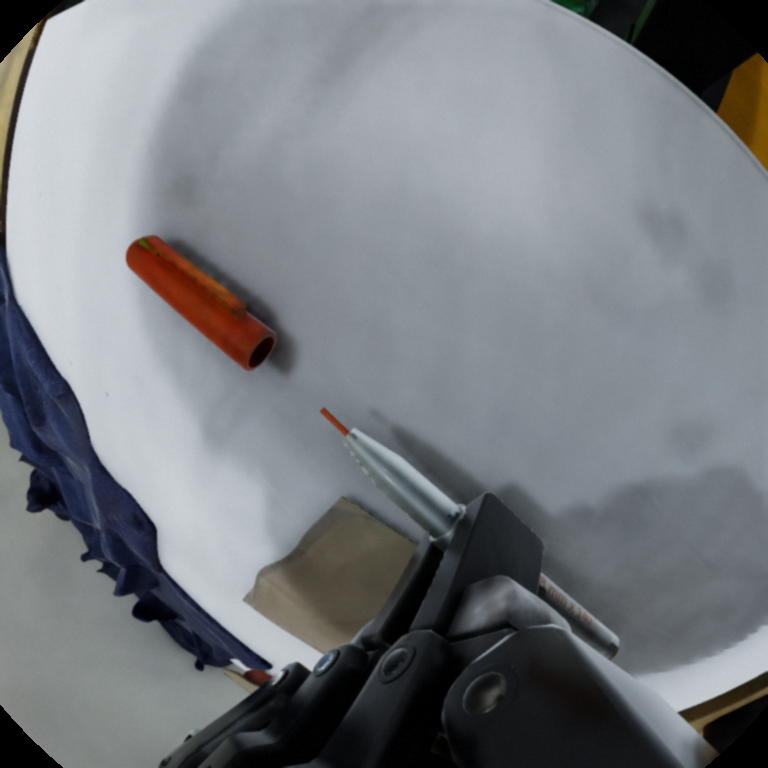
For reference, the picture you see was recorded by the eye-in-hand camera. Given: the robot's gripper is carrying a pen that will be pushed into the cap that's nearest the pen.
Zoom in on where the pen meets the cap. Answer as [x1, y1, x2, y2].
[110, 240, 440, 570]
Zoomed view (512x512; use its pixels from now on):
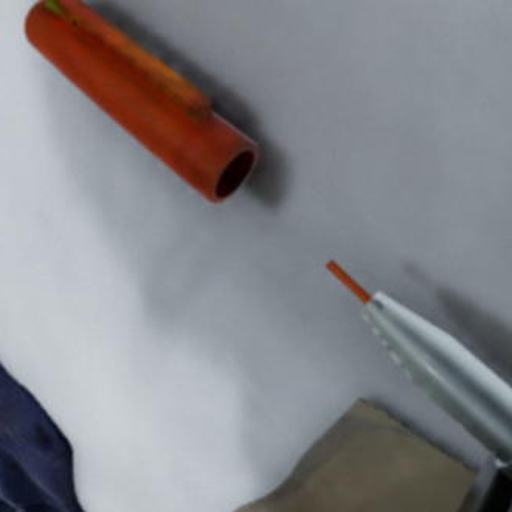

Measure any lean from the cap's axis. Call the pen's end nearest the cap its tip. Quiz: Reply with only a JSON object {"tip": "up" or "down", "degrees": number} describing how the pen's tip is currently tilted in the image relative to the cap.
{"tip": "up", "degrees": 7}

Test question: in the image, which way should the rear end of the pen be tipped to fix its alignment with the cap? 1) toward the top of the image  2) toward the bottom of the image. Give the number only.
1

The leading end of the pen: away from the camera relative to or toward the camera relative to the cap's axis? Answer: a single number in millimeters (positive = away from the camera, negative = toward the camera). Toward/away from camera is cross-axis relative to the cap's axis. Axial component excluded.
-7.2
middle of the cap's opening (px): (234, 174)
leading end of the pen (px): (328, 263)
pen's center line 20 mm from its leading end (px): (431, 358)
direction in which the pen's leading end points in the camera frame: [-0.73, -0.67, 0.07]
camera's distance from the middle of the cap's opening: 9.0 cm
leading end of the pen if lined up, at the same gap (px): (342, 256)
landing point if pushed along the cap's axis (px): (212, 173)
